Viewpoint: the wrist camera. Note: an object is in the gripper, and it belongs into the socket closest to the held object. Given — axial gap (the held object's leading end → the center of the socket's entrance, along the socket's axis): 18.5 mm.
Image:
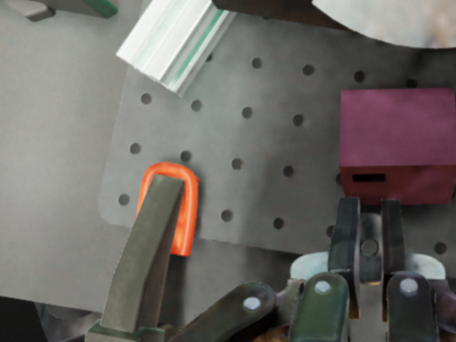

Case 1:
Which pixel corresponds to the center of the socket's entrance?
(369, 177)
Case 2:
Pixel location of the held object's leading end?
(369, 214)
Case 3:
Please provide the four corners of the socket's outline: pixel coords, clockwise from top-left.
(351, 174), (385, 173), (385, 181), (352, 182)
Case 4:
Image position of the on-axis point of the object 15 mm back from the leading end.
(369, 254)
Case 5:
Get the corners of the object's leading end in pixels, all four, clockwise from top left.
(355, 212), (382, 212), (382, 215), (356, 216)
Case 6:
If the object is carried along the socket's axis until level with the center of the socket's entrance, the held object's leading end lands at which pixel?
(369, 170)
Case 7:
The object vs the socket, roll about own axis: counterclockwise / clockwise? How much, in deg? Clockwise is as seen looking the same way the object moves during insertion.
0°
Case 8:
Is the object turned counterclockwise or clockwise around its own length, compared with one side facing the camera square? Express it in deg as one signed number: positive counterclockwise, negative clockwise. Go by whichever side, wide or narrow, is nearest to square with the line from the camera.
+1
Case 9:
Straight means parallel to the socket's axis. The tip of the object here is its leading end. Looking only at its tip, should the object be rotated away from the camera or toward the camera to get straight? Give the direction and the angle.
Away from the camera, 8°
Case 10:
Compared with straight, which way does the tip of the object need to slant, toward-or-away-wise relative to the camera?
Away from the camera
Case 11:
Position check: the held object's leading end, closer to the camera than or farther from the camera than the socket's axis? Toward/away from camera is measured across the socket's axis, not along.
closer
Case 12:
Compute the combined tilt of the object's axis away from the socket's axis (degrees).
8
